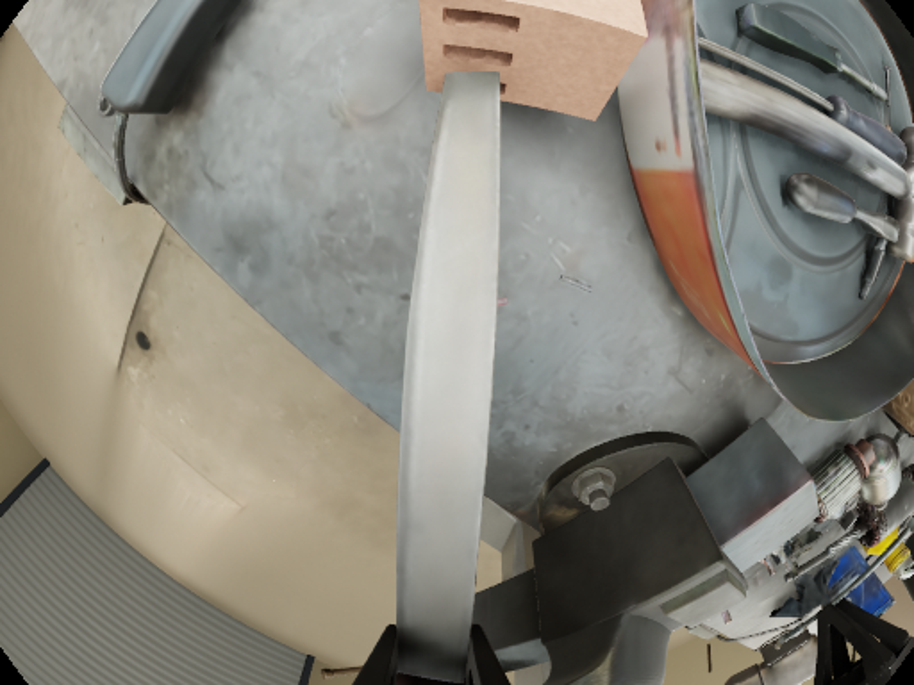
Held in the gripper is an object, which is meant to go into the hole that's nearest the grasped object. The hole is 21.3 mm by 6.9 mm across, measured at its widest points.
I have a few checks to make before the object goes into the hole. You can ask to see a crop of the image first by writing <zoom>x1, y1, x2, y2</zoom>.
<zoom>360, 20, 630, 290</zoom>
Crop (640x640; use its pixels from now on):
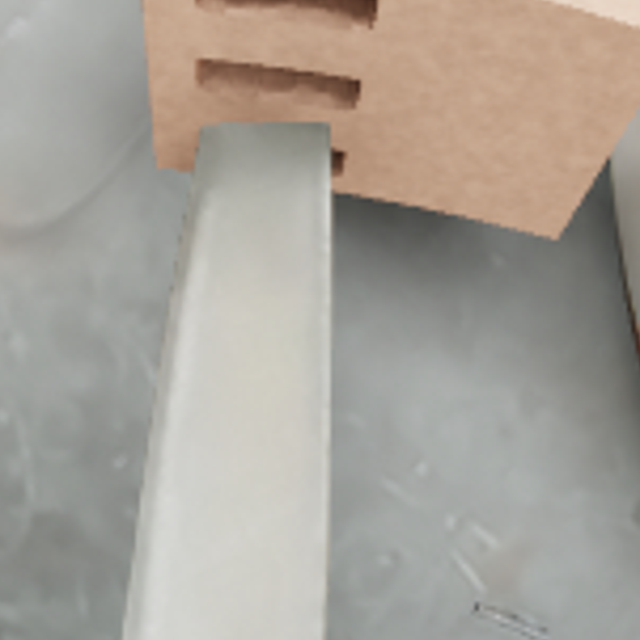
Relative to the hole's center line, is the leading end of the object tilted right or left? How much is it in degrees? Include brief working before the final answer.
Leading end at x=266, y=131
50 mm back along its center line: x=237, y=474
If it were straight, that would be at x=204, y=467
The difference has a component of 34.4 px right
At about 9.18 px/mm, that's 34.4 / 9.18 = 3.7 mm
Its tail end leans asin(3.7 / 50) = 4° that way, so its leading end points left
Answer: left, 4°
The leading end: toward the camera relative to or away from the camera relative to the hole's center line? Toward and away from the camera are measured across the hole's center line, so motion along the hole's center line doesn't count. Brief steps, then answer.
Leading end at x=266, y=131, hole at x=277, y=84
Gap along the axis ≈ 6.8 mm
Pushed straight in, it lands at x=273, y=97
Its miss has a component of 13.6 px away from the camera
Scale that way ≈ 4.88 px/mm
Offset = 13.6 / 4.88 = 2.8 mm
Answer: away
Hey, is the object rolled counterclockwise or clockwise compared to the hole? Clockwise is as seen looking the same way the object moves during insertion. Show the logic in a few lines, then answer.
Across its leading end, its midline runs from x=202, y=133 to x=331, y=131
Matched to the hole, that would run from x=201, y=127 to x=330, y=137
So it's rolled about 9° counterclockwise
Answer: counterclockwise
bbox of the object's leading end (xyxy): [200, 121, 332, 142]
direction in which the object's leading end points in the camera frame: [0.08, -1.00, 0.01]
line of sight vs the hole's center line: 45°
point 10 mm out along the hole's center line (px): x=267, y=135
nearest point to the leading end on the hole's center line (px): x=270, y=118
